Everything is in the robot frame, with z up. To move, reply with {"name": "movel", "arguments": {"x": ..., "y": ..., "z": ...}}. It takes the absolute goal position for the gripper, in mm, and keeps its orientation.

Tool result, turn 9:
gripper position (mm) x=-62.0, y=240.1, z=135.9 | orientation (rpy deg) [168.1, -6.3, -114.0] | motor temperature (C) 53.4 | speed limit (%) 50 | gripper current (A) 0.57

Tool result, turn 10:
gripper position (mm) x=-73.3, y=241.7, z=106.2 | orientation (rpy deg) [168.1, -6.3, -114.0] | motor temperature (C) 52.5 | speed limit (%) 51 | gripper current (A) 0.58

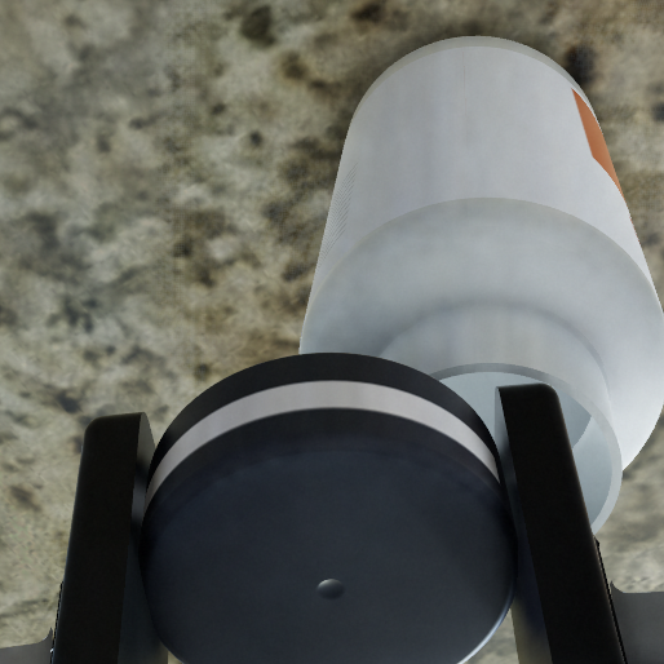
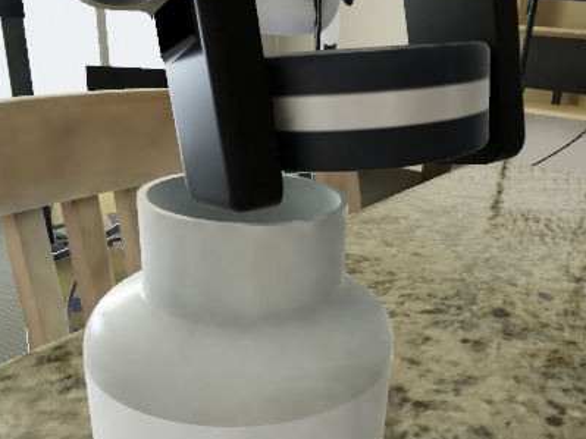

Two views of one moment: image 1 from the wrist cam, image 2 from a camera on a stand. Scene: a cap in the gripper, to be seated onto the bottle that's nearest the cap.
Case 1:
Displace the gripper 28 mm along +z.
{"name": "movel", "arguments": {"x": -73.3, "y": 241.7, "z": 134.2}}

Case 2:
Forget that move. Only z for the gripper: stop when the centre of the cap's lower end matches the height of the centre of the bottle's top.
{"name": "movel", "arguments": {"x": -73.3, "y": 241.7, "z": 98.7}}

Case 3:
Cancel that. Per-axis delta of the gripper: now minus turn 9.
x=-11.3, y=1.6, z=-29.7

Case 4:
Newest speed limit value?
51%
